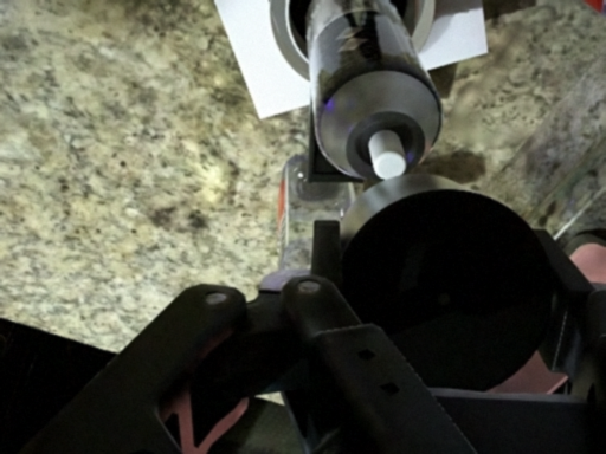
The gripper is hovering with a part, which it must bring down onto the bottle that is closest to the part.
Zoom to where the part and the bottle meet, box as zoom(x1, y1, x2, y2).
zoom(220, 114, 560, 454)
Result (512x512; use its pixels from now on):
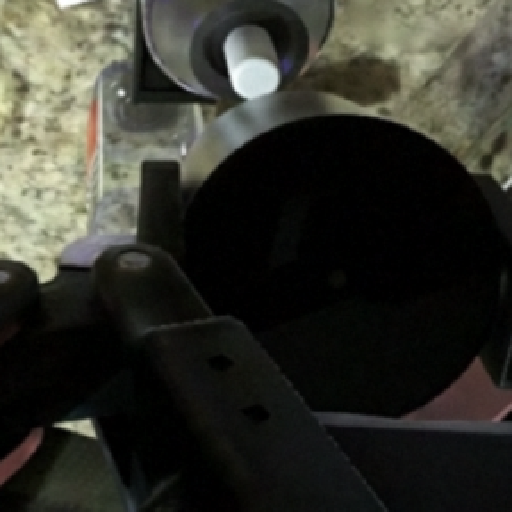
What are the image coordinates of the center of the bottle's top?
x=257, y=80
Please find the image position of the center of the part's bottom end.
x=294, y=214
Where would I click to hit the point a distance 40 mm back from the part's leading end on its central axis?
x=329, y=267
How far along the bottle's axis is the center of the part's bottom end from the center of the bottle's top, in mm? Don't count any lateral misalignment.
40.9 mm
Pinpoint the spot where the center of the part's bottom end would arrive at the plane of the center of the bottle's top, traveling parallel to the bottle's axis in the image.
x=264, y=107
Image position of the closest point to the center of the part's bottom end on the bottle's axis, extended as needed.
x=286, y=186
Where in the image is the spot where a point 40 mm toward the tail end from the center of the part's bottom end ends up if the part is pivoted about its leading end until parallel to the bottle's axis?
x=335, y=364
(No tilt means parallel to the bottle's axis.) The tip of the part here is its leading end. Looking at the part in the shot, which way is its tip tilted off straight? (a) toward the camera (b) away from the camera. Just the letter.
b
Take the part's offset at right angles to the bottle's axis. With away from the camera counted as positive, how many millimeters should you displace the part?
-7.9 mm
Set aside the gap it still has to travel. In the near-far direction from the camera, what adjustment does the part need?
Move it nearer the camera.
